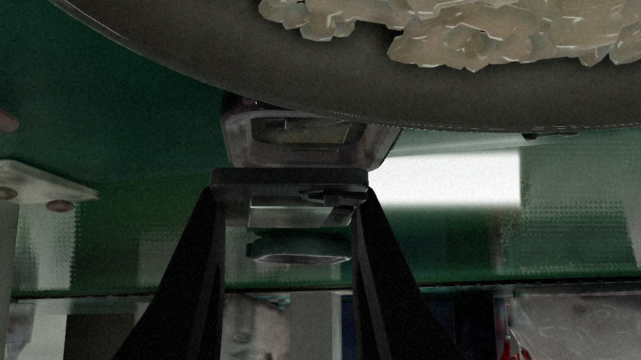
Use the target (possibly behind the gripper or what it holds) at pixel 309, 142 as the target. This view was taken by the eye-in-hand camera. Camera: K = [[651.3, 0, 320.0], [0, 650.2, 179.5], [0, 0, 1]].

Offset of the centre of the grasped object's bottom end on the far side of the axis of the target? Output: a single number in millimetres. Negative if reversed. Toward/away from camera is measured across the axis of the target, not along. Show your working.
Leading end at [288, 193], target at [309, 142]
Gap along the axis ≈ 10.6 mm
Pushed straight on, it lands at [288, 144]
Its miss has a component of 2.2 px farther from the camera
Scale that way ≈ 1.43 px/mm
Offset = 2.2 / 1.43 = 1.5 mm
Answer: 1.5

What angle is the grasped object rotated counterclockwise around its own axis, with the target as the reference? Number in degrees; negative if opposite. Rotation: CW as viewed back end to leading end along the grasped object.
1

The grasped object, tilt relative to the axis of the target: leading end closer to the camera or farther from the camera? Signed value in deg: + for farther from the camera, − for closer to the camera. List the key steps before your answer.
Leading end at [288, 193]
10 mm back along its center line: [288, 241]
If it were straight, that would be at [287, 241]
The difference has a component of 0.2 px closer to the camera
At about 0.77 px/mm, that's 0.2 / 0.77 = 0.3 mm
Its back end leans asin(0.3 / 10) = 2° that way, so its leading end points farther from the camera
Answer: 2

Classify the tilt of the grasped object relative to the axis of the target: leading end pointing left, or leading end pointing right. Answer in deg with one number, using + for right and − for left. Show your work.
Leading end at [288, 193]
10 mm back along its center line: [288, 241]
If it were straight, that would be at [287, 241]
The difference has a component of 0.5 px right
At about 4.92 px/mm, that's 0.5 / 4.92 = 0.1 mm
Its back end leans asin(0.1 / 10) = 1° that way, so its leading end points left
Answer: -1
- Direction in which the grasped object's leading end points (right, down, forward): [-0.02, -0.96, 0.27]
